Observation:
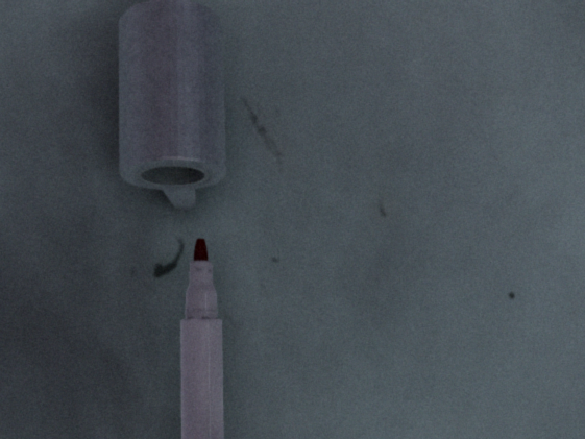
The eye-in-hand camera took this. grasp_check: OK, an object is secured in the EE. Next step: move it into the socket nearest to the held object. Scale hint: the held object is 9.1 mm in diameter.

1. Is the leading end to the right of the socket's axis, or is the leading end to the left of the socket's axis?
right
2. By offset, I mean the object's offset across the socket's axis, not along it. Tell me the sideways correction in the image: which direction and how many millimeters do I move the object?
Left, 6.0 mm
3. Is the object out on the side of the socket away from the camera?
No
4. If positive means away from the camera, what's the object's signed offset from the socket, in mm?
-2.5 mm
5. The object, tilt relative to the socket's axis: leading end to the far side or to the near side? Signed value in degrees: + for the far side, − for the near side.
0
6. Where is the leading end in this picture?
(200, 238)
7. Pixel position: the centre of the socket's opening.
(173, 176)
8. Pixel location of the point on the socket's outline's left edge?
(141, 176)
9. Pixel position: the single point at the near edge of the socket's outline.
(172, 166)
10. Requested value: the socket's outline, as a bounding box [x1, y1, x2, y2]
[141, 166, 204, 184]
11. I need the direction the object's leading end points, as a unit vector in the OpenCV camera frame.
[-0.01, -1.00, 0.10]
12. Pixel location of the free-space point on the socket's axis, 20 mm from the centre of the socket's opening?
(174, 262)
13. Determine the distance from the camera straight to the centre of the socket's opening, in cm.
15.5 cm
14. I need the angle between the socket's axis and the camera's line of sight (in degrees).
73
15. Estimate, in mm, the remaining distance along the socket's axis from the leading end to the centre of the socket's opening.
15.1 mm
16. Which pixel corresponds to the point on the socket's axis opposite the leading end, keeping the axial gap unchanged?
(174, 241)
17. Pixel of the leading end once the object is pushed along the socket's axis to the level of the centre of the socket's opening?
(199, 172)
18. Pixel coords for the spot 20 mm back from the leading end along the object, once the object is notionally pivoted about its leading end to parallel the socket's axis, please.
(202, 327)
